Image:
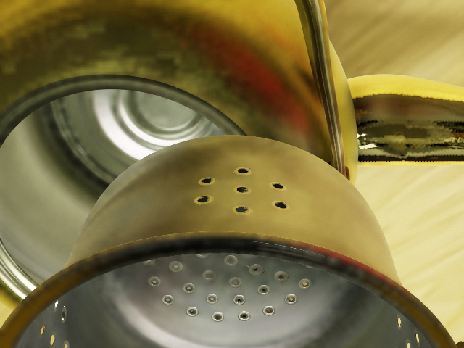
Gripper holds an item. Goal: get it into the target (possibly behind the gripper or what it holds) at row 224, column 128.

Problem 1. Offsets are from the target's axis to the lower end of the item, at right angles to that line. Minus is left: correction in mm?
-26 mm
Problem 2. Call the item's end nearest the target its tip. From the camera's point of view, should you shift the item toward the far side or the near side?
The far side
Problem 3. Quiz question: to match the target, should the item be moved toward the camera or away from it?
Away from it
